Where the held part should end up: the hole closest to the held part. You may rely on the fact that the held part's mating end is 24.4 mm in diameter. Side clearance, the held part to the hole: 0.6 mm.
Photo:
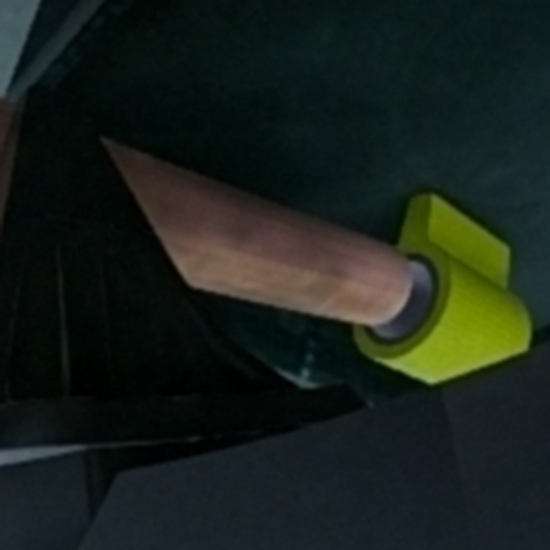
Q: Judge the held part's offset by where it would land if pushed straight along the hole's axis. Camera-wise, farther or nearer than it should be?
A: Nearer

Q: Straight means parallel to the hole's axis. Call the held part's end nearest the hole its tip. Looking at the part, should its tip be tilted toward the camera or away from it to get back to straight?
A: toward

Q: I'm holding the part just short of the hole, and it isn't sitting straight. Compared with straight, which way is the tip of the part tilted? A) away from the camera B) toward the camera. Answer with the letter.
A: A

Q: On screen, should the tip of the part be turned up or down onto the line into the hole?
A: down
